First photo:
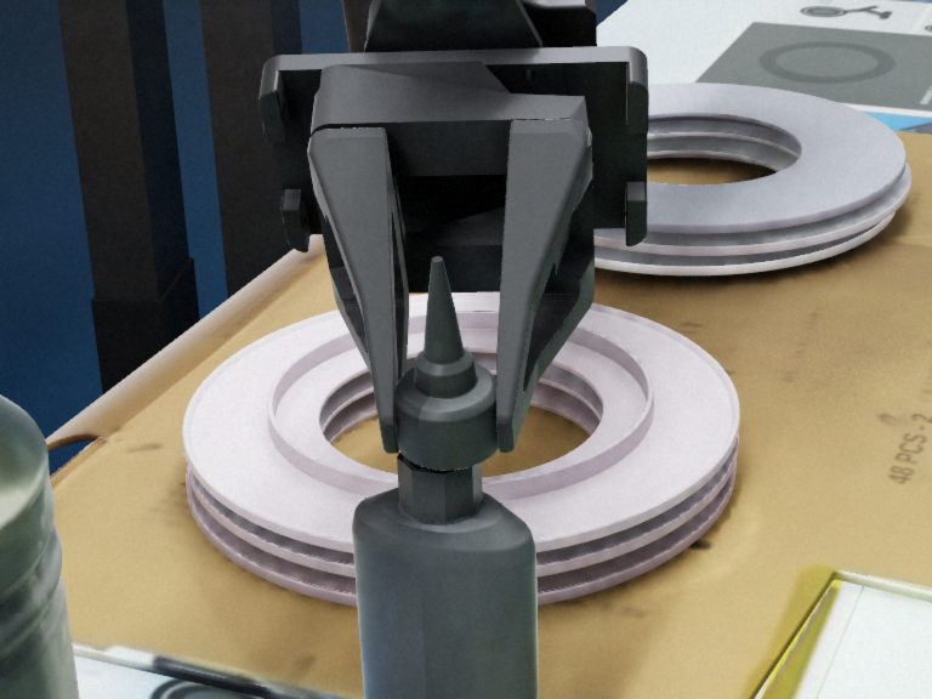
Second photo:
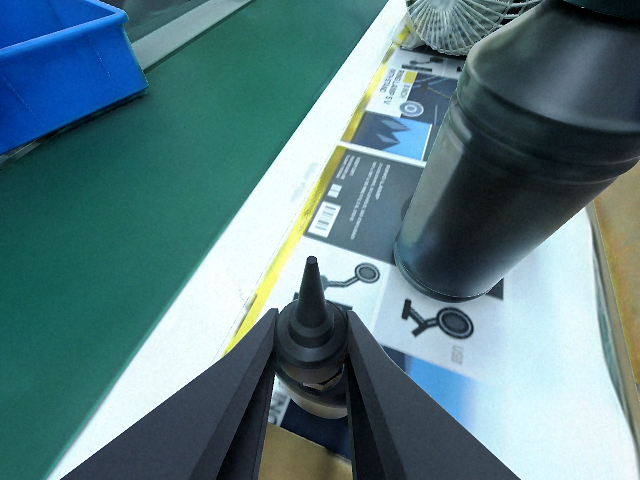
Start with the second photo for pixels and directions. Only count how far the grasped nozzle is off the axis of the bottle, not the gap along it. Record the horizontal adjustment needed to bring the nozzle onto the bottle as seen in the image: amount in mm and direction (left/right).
2.9 mm right
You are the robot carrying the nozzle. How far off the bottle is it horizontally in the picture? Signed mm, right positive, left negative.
-2.9 mm
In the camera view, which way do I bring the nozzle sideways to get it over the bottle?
To the right
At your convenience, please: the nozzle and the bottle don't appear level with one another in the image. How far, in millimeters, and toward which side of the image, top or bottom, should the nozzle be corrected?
Toward the bottom, 1.9 mm
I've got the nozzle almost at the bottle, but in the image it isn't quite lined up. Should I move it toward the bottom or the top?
bottom
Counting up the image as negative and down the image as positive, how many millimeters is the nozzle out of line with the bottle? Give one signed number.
-1.9 mm
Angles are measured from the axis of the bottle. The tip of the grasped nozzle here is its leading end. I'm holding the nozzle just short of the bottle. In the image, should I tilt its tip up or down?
Up
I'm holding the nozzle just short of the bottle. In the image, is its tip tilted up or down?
Down
